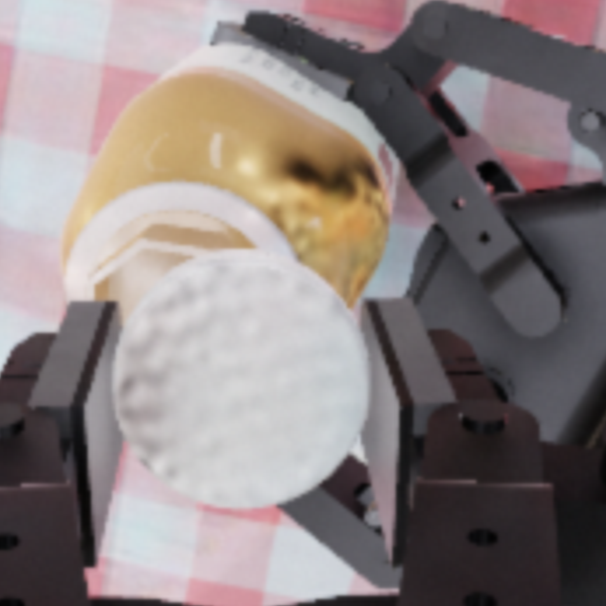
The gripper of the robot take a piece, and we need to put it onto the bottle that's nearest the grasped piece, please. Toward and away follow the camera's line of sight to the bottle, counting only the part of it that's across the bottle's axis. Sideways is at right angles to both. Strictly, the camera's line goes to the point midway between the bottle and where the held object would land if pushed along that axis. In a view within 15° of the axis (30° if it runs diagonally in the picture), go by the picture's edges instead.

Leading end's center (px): (241, 369)
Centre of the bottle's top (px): (168, 327)
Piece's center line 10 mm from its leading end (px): (241, 382)
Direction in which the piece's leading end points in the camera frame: [-0.01, 0.07, 1.00]
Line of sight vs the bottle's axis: 24.5°
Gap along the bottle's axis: 14.4 mm
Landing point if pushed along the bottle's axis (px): (255, 334)
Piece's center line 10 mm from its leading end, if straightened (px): (230, 397)
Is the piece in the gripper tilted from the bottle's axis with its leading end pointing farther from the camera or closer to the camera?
Farther
